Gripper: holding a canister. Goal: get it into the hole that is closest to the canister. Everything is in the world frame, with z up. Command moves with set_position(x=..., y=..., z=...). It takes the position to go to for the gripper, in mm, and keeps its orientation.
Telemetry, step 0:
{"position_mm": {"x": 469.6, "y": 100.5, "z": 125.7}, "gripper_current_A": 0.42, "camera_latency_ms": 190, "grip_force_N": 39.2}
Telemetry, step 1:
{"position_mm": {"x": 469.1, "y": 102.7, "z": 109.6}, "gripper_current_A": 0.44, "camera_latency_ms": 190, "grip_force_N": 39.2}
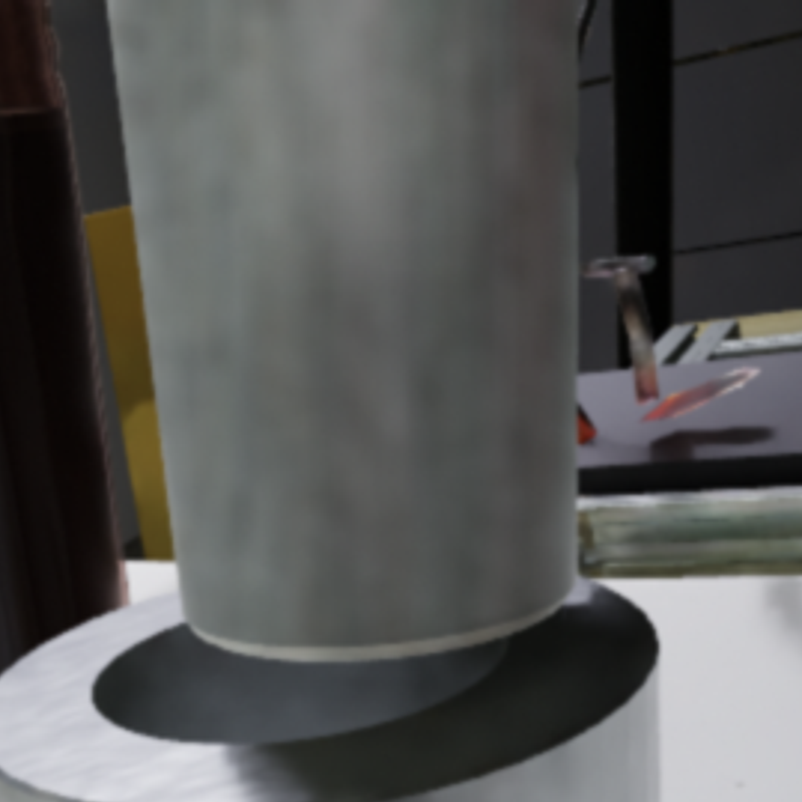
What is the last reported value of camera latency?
190 ms

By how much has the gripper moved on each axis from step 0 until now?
{"x": -0.5, "y": 2.2, "z": -16.1}

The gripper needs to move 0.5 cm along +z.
set_position(x=469.1, y=102.7, z=114.6)
